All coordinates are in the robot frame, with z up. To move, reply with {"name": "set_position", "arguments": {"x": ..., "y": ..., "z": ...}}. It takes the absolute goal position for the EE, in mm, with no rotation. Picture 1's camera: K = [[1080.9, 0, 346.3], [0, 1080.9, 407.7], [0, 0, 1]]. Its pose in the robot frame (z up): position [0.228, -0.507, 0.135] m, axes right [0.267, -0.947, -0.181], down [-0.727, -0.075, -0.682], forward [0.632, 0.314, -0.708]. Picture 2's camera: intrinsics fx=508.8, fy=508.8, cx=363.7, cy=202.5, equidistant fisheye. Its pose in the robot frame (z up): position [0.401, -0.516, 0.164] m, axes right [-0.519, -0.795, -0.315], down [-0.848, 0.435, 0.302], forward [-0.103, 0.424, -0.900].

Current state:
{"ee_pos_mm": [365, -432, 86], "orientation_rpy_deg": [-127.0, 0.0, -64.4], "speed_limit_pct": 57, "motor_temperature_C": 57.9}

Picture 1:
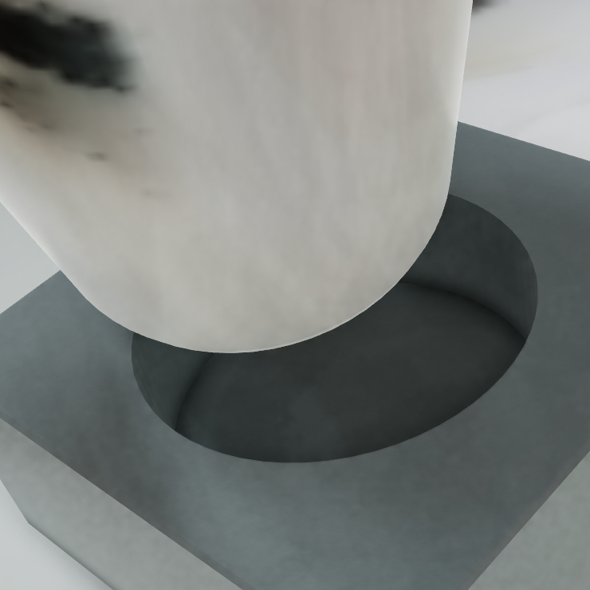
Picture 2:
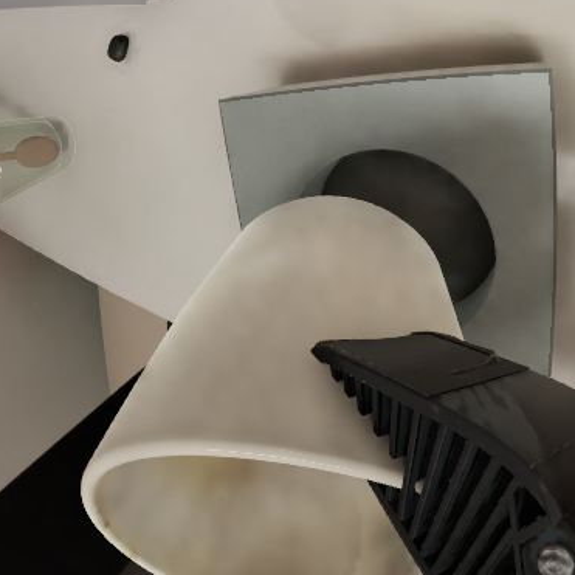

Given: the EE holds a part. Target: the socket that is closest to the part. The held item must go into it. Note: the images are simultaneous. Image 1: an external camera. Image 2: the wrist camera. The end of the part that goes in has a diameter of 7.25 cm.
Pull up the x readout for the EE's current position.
365 mm
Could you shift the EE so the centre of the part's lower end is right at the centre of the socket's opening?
{"name": "set_position", "arguments": {"x": 361, "y": -443, "z": 64}}
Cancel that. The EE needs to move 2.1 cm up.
{"name": "set_position", "arguments": {"x": 365, "y": -432, "z": 107}}
